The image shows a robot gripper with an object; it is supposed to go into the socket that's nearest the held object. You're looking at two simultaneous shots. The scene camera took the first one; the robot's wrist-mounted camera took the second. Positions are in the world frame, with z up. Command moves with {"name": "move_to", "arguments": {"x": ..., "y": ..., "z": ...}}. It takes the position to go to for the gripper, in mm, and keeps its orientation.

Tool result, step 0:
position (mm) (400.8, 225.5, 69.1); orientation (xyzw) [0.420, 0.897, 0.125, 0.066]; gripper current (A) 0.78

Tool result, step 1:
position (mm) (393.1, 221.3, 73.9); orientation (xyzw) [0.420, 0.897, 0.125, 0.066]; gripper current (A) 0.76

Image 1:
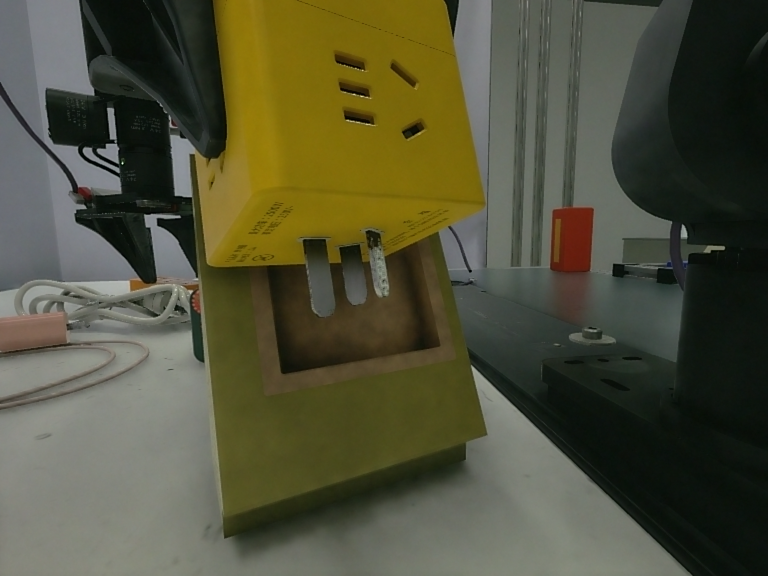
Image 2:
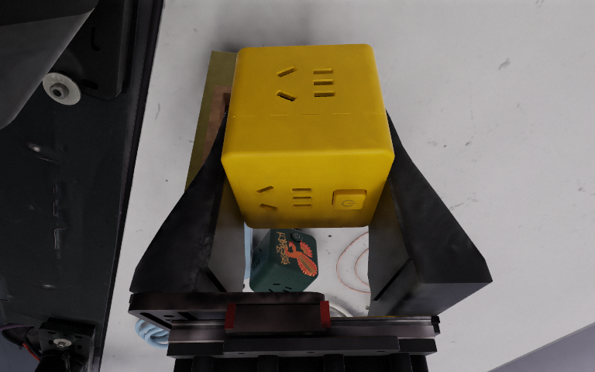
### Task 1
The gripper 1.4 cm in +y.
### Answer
{"name": "move_to", "arguments": {"x": 393.1, "y": 235.3, "z": 73.9}}

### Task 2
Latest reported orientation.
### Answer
[0.420, 0.897, 0.125, 0.066]
